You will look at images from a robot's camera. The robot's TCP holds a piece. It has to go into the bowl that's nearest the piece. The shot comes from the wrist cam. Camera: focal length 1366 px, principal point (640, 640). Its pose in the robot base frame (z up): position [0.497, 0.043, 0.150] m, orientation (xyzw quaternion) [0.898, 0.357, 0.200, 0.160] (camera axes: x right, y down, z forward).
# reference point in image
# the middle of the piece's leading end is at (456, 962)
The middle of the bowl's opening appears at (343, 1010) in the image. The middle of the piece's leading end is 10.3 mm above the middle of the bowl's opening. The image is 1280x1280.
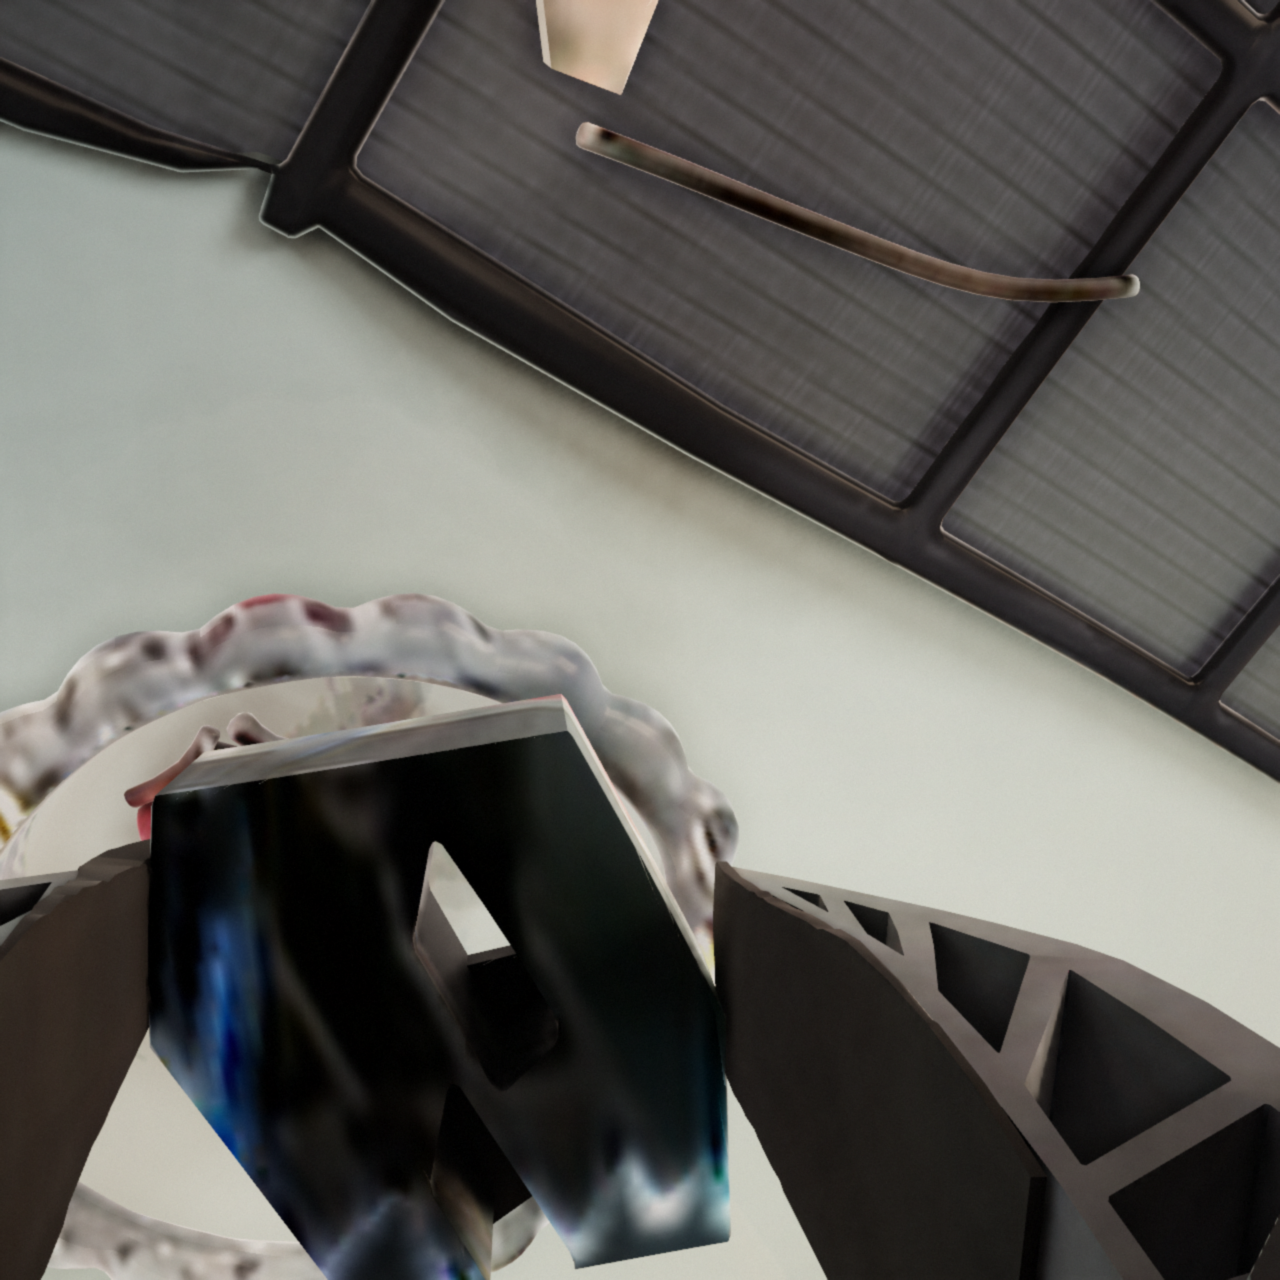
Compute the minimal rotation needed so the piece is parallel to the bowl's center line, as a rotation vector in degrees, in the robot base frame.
[8, 17, 0]
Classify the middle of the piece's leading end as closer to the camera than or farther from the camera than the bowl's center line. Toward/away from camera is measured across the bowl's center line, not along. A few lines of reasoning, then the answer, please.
Leading end at (456, 962), bowl at (343, 1010)
Gap along the axis ≈ 10.3 mm
Pushed straight in, it lands at (443, 897)
Its miss has a component of 92.9 px closer to the camera
Scale that way ≈ 7.79 px/mm
Offset = 92.9 / 7.79 = 11.9 mm
Final answer: closer
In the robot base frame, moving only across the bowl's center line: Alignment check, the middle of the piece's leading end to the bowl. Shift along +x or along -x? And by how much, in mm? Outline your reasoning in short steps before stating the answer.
Move right ≈ -11.5 mm, along [0.66, 0.75, 0.00]
Move farther from the camera ≈ 11.9 mm, along [0.75, -0.66, 0.00]
x: -11.5 × 0.66 + 11.9 × 0.75 = 1.3 mm
Final answer: 1.3 mm +x
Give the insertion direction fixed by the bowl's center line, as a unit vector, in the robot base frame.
[0.00, 0.00, -1.00]
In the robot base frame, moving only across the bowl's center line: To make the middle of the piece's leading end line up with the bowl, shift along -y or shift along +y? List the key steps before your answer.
Move right ≈ -11.5 mm, along [0.66, 0.75, 0.00]
Move farther from the camera ≈ 11.9 mm, along [0.75, -0.66, 0.00]
y: -11.5 × 0.75 + 11.9 × -0.66 = -16.5 mm
Final answer: -y
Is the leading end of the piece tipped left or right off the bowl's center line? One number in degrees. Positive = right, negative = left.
5
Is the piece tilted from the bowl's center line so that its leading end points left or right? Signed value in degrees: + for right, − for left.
5
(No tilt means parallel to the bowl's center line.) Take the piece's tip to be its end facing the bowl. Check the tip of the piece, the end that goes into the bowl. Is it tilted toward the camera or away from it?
Away from it
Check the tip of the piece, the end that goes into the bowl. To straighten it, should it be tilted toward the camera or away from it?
Toward the camera
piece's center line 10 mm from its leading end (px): (456, 1005)
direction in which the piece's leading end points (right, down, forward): [-0.13, -0.15, 0.98]
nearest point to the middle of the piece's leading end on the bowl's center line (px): (349, 1081)
